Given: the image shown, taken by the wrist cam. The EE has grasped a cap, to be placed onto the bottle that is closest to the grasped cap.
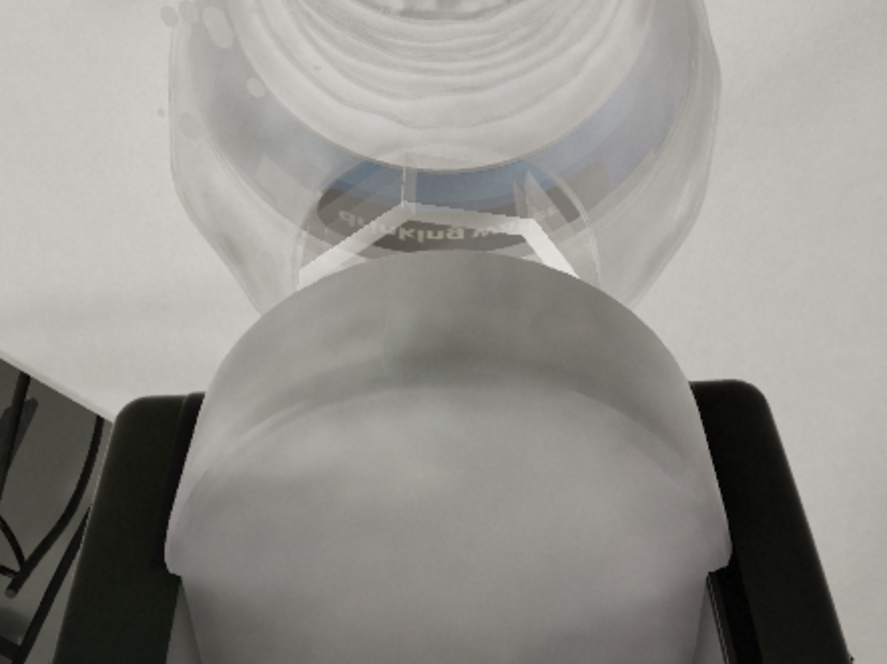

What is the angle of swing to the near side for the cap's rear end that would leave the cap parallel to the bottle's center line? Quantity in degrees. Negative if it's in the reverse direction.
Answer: 0
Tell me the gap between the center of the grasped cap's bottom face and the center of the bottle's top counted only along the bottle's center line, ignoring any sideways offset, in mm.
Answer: 20.9
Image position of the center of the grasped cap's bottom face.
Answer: (448, 464)
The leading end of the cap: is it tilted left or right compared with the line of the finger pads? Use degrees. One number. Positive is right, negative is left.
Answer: 1
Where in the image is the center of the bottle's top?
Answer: (446, 344)
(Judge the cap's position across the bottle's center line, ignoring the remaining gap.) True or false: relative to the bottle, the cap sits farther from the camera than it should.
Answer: False
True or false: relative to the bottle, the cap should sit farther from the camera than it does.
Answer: True
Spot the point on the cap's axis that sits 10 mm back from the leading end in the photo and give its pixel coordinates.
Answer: (447, 581)
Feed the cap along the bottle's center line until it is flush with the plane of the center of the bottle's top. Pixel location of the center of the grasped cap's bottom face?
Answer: (448, 283)
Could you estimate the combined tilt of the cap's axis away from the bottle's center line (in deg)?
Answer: 0
